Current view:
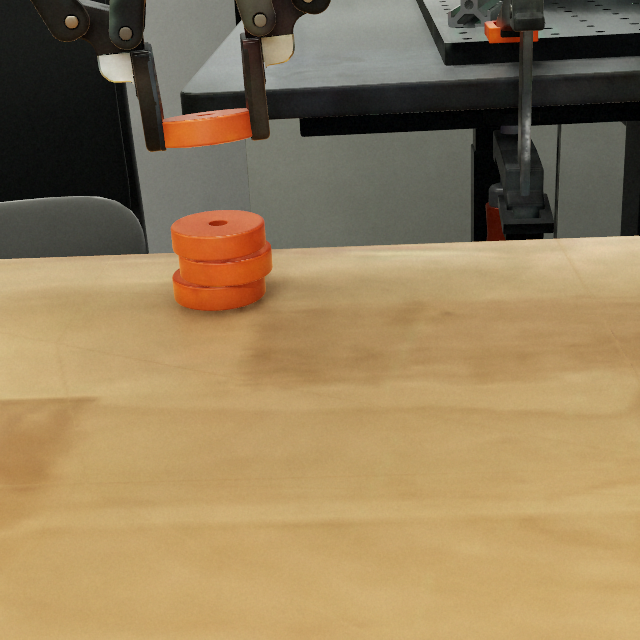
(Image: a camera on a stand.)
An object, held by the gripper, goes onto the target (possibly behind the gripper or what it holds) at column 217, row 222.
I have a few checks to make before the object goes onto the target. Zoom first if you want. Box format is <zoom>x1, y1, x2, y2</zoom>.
<zoom>100, 70, 310, 280</zoom>
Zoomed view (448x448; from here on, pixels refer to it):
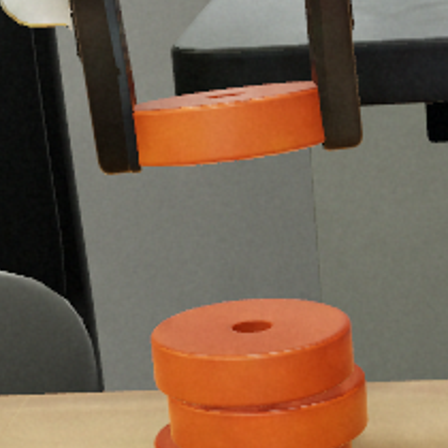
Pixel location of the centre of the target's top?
(250,325)
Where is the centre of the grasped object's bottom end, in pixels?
(233,152)
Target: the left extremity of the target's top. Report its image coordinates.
(149,333)
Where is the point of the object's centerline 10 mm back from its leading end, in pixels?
(225,96)
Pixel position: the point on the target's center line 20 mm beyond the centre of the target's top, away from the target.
(241,219)
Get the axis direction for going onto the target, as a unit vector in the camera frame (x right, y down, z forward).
[0.05, 0.92, 0.38]
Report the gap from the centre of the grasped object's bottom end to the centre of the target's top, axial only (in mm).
32.2
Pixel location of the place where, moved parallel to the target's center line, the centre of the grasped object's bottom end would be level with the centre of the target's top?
(248,325)
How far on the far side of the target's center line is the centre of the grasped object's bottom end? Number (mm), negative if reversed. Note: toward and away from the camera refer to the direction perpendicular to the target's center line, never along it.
0.4
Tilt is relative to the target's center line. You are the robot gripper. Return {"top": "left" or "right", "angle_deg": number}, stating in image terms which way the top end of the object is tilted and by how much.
{"top": "left", "angle_deg": 3}
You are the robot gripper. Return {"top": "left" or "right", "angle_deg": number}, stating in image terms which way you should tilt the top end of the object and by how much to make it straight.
{"top": "right", "angle_deg": 3}
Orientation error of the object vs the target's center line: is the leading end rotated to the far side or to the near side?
Near side
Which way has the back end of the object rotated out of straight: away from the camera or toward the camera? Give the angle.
Away from the camera, 7°
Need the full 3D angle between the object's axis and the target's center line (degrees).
8
